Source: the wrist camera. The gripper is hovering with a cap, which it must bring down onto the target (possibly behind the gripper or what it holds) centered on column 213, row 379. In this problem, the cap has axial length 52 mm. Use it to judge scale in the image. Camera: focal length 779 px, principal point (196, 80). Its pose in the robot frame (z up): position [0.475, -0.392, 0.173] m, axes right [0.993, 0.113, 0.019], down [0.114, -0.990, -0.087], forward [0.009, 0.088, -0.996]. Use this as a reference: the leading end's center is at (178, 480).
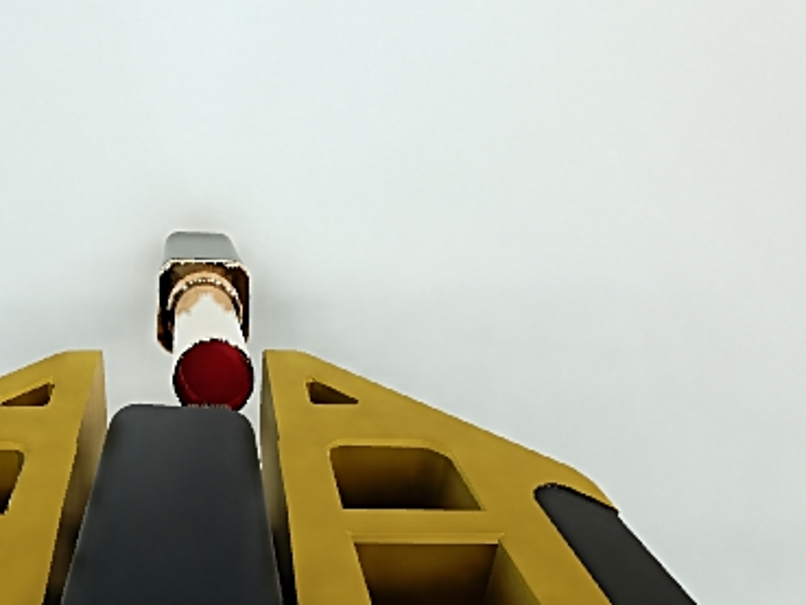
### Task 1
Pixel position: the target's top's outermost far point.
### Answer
(216, 422)
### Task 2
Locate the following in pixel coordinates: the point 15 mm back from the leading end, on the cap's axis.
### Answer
(174, 573)
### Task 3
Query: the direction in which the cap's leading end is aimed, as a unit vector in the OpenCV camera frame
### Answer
[0.00, 0.02, 1.00]
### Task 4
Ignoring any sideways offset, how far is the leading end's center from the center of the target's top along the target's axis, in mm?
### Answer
9 mm
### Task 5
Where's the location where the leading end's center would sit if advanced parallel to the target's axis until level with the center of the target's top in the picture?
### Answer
(179, 447)
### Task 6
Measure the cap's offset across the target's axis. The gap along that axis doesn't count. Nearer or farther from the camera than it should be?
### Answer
farther
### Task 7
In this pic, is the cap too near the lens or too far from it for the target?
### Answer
Too far
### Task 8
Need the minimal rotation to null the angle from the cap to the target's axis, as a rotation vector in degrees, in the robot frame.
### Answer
[-4, 1, 0]
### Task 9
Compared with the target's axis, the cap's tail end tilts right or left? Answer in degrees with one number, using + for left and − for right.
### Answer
1.5
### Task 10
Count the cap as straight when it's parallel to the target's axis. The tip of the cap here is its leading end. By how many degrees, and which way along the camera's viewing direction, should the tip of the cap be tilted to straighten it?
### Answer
4.0° away from the camera
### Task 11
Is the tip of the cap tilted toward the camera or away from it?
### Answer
toward
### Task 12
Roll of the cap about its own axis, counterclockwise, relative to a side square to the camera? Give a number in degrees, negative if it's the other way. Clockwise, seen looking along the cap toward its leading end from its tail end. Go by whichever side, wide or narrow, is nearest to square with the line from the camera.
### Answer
-0.2
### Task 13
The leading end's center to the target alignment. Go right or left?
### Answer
right
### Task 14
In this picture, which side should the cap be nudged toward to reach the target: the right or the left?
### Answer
It should be nudged toward the right.
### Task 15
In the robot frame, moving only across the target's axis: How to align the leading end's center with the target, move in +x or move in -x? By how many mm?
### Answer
+x, 3 mm
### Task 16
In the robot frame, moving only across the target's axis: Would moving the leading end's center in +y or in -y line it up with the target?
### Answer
+y
